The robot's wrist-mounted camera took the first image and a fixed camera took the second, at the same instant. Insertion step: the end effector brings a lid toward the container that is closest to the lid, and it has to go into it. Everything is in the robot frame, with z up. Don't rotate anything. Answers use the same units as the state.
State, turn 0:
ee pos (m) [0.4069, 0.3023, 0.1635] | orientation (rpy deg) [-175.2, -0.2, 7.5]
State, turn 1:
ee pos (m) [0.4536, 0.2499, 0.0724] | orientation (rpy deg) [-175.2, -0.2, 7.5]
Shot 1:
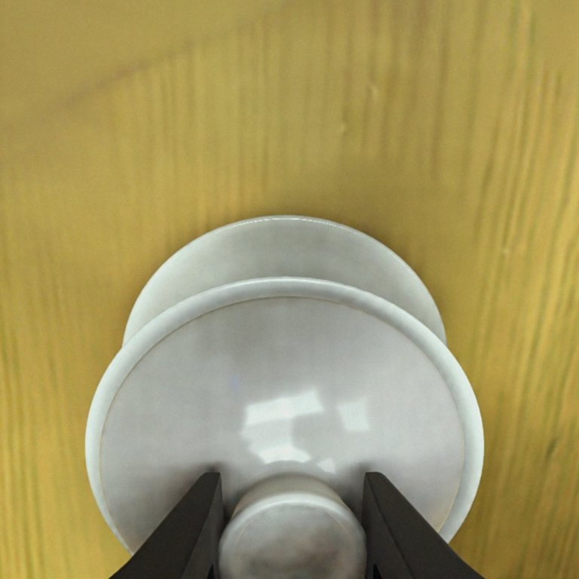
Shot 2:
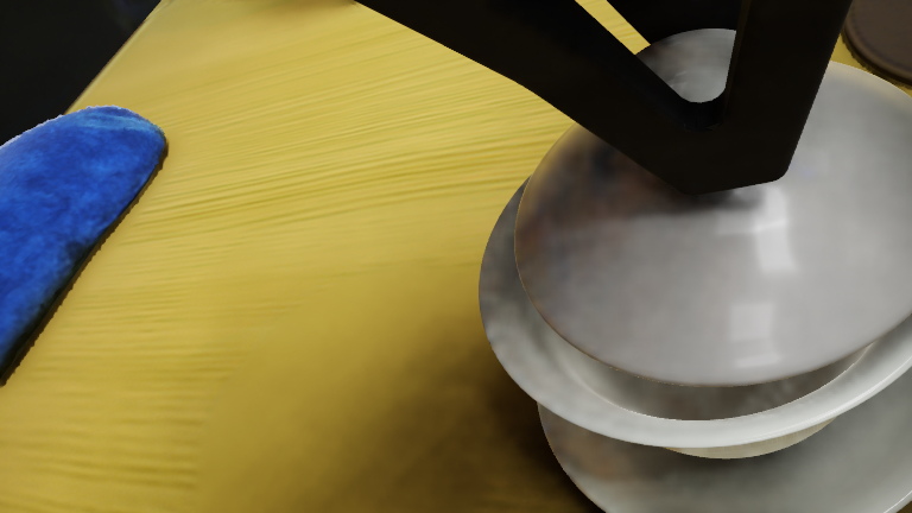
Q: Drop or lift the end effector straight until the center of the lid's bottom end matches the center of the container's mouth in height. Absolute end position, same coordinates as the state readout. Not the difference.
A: [0.4536, 0.2499, 0.0648]
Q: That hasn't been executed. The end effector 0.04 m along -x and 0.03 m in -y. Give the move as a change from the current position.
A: [-0.0400, -0.0300, 0.0000]
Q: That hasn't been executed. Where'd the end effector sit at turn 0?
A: [0.4069, 0.3023, 0.1635]
